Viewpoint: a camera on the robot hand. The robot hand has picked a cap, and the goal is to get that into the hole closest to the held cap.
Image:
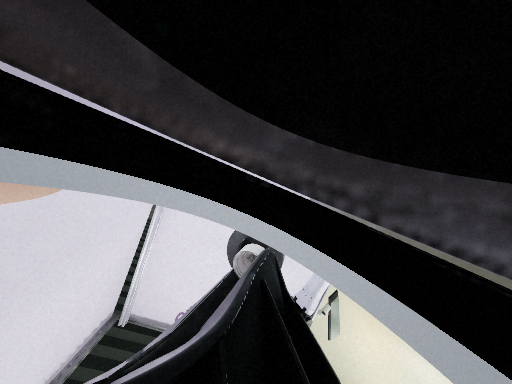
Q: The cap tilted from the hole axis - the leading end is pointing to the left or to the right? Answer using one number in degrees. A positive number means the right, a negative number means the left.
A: 3
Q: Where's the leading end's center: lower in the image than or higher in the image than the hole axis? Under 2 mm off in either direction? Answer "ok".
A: ok
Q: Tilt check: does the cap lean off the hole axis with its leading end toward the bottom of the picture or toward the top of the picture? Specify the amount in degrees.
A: up, 12°
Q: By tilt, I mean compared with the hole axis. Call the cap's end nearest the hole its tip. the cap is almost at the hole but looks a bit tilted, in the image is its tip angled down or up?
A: its tip is angled up.
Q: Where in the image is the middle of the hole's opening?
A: [253, 253]
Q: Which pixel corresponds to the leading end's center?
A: [255, 258]
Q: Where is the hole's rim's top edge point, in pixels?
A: [253, 236]
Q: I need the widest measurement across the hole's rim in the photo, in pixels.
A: 36 px
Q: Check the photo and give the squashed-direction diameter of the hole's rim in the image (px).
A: 31 px
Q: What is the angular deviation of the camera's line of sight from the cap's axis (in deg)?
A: 39°
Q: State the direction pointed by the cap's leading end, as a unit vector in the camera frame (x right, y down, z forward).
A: [0.35, -0.18, 0.92]
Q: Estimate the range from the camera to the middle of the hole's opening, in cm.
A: 16.0 cm
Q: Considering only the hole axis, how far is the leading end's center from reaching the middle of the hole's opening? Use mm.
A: 8.6 mm
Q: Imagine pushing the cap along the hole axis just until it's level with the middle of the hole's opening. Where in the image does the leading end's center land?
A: [258, 255]
